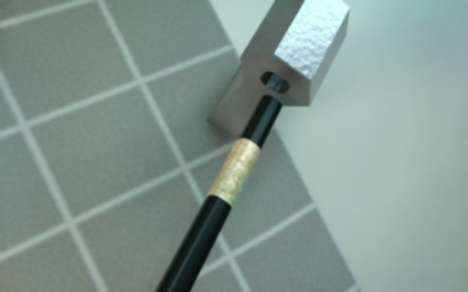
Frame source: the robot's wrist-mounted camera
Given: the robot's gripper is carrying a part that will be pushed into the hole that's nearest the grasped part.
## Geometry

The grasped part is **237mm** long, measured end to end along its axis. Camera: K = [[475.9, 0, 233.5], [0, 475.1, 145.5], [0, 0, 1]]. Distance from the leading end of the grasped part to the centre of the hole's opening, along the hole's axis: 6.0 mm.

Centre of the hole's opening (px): [275, 82]
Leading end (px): [271, 102]
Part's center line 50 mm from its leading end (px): [201, 237]
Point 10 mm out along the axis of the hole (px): [261, 107]
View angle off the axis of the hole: 59°
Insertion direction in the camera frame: [0.46, -0.81, 0.38]
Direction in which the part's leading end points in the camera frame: [0.40, -0.74, 0.53]
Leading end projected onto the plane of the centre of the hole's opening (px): [279, 88]
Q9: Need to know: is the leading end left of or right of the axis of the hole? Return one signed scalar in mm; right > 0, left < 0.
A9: 2.0
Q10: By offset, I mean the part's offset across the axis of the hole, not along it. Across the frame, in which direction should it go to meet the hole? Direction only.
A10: left
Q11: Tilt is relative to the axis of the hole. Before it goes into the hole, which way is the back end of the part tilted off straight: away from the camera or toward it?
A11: The back end is tilted 10° toward the camera.
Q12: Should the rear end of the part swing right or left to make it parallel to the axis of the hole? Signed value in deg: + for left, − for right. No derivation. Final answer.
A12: 1
